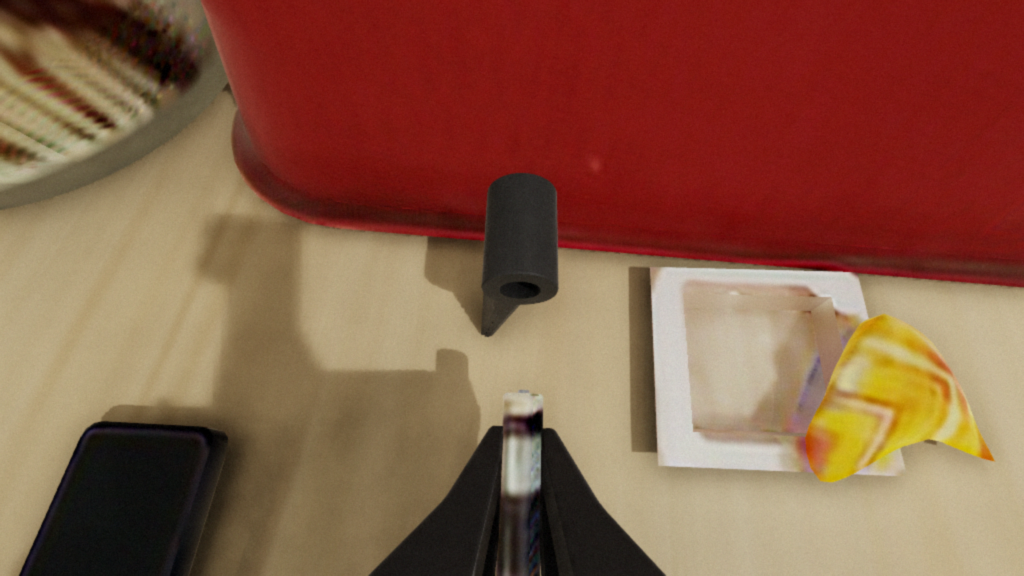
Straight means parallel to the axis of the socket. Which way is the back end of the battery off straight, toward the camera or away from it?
Away from the camera, by 8°.
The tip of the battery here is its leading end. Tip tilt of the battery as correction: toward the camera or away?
As correction, the tip should be tilted 8° away from the camera.
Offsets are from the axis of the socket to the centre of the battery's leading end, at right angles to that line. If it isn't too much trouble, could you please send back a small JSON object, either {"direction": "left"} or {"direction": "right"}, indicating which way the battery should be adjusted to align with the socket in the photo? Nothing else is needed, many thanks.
{"direction": "left"}
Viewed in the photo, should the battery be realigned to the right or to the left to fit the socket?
Left
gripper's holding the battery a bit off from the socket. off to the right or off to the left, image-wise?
to the right
